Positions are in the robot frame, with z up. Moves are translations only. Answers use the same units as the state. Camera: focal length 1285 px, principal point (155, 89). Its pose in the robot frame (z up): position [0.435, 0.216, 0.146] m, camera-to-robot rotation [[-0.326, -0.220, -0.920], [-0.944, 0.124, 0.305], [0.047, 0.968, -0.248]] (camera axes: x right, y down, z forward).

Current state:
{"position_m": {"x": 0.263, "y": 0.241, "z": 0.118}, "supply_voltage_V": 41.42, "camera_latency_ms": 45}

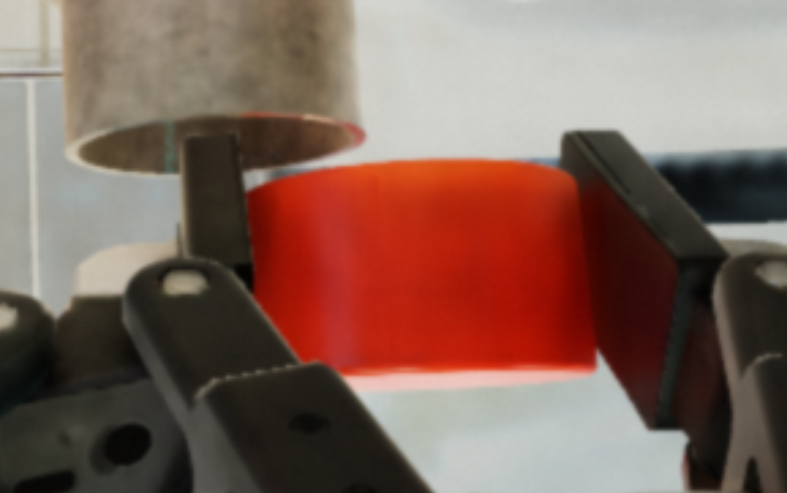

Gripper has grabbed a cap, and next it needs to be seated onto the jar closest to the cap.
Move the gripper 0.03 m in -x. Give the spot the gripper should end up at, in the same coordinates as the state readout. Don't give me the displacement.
{"x": 0.233, "y": 0.241, "z": 0.118}
